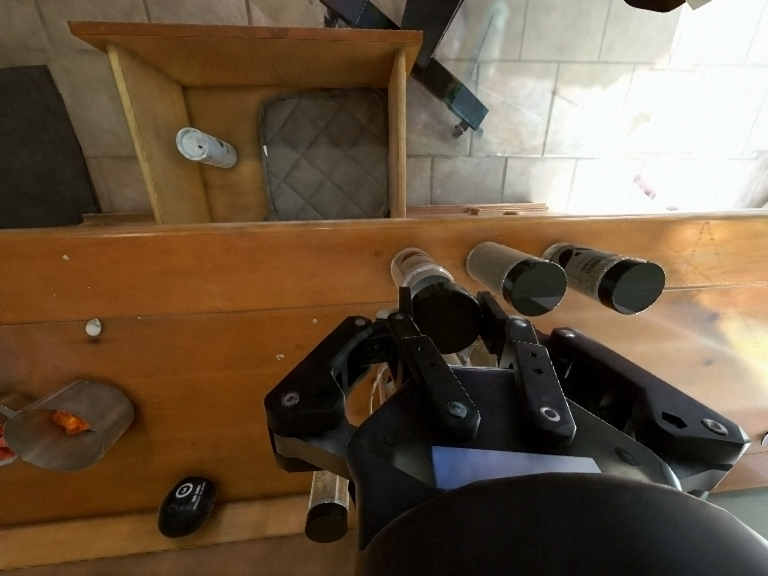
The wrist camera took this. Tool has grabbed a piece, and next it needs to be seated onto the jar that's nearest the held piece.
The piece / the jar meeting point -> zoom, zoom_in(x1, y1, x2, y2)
zoom_in(370, 250, 490, 370)
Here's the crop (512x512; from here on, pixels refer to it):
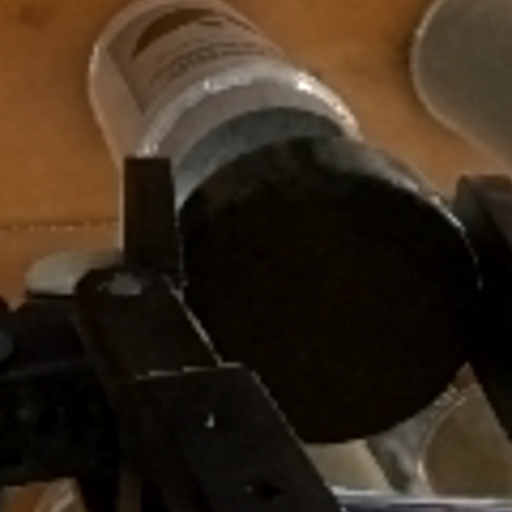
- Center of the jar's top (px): (270, 211)
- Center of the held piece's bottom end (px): (308, 273)
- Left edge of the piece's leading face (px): (158, 268)
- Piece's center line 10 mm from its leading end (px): (318, 309)
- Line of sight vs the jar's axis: 28°
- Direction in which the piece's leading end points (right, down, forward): [0.05, -0.40, 0.91]
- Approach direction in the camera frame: [-0.09, -0.34, 0.94]
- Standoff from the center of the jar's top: 2.75 cm
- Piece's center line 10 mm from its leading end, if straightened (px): (329, 304)
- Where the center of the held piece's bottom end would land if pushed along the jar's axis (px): (259, 203)
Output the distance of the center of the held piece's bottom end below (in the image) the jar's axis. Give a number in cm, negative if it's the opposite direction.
-0.16
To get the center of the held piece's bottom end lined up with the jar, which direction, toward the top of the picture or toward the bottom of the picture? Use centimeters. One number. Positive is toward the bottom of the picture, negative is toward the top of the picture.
0.16
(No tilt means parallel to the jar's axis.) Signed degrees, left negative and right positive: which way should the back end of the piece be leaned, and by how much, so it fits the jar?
+8°
